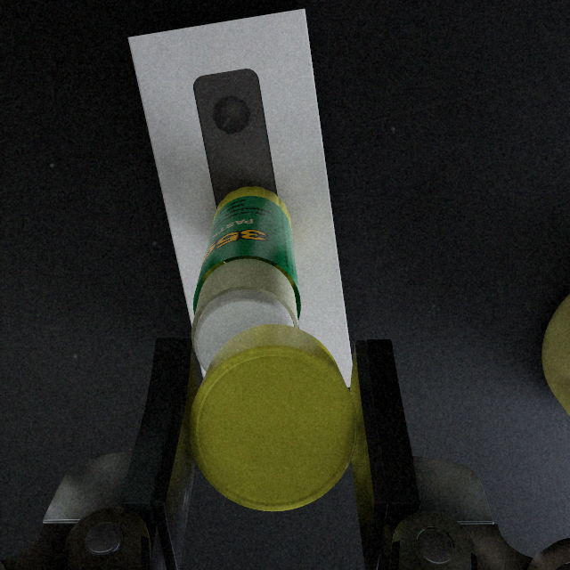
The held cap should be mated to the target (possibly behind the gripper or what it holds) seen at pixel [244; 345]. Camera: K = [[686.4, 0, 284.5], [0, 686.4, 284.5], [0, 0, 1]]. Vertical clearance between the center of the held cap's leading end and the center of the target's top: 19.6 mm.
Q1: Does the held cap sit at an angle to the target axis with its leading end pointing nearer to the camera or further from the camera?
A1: Further
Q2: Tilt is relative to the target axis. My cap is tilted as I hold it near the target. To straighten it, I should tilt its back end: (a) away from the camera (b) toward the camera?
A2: a
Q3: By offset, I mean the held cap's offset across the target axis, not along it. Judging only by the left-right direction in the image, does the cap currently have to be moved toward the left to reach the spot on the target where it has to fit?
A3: Yes
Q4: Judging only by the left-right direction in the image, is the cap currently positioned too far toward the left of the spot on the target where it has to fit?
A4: No
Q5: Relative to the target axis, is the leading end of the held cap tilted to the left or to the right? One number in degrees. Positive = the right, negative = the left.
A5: 1
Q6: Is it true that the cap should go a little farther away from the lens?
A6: No
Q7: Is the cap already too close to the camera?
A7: No
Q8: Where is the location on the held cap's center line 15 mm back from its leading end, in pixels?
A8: (273, 410)
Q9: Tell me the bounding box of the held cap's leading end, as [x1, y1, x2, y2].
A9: [203, 323, 342, 460]
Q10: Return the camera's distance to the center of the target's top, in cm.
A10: 16.8 cm
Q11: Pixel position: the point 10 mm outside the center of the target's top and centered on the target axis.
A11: (243, 364)
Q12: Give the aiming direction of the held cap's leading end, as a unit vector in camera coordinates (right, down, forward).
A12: [-0.02, -0.07, 1.00]
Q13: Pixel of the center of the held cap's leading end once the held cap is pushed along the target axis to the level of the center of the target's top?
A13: (272, 352)
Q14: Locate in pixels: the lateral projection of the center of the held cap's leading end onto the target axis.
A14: (242, 384)
